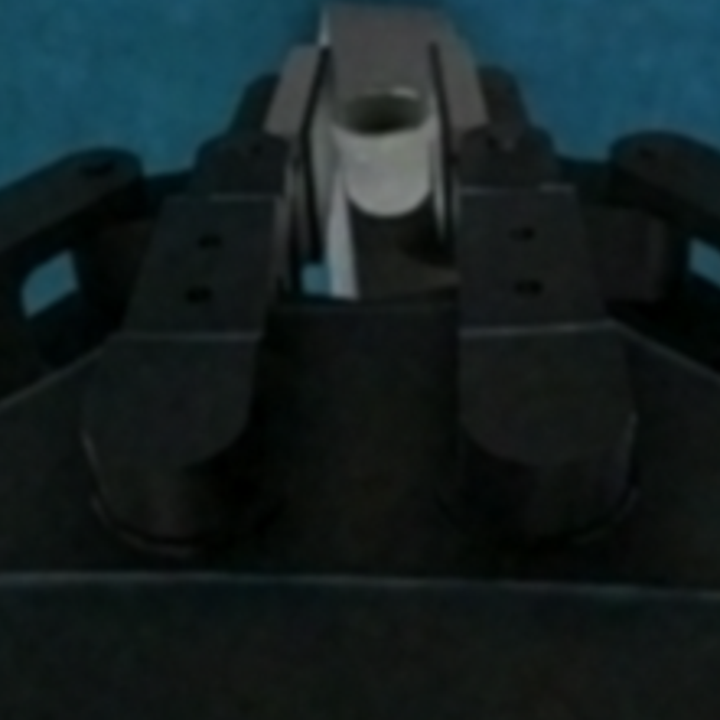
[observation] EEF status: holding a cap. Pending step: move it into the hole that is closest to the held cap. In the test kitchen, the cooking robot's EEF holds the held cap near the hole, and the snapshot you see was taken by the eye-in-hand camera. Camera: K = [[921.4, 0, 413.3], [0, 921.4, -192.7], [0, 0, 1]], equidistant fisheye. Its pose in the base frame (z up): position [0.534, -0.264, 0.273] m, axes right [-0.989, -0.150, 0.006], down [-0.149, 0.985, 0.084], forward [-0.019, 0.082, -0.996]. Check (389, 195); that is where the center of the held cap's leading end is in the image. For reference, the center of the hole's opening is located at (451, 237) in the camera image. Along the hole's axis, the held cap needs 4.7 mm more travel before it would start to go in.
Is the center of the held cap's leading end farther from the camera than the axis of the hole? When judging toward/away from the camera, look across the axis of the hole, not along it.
yes
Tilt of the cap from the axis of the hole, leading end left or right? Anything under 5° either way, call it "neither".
right
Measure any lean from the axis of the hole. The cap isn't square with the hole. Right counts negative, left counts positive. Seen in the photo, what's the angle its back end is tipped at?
8°
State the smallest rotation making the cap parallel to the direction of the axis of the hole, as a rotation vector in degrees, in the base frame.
[5, 0, -9]
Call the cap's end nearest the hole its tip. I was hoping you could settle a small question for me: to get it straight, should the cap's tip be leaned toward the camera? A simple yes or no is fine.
Yes
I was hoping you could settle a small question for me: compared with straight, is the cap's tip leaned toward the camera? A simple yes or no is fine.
No
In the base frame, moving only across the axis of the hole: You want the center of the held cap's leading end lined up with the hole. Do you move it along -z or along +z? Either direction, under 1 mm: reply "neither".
+z
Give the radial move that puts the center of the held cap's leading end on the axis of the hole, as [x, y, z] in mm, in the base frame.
[-11.1, -0.6, 4.9]
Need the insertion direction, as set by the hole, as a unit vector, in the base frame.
[-0.06, 1.00, 0.00]
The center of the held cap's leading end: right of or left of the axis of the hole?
left
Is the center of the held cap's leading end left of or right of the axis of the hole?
left
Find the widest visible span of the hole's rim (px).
120 px
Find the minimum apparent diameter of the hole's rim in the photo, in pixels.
61 px
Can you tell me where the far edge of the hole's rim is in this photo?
(453, 207)
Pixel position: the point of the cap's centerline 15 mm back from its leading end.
(383, 121)
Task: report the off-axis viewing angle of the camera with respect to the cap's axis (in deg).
56°
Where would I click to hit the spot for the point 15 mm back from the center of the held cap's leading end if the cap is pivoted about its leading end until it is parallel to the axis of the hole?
(396, 118)
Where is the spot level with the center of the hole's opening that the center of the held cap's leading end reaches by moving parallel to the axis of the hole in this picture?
(387, 218)
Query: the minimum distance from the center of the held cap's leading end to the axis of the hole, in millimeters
12.1 mm
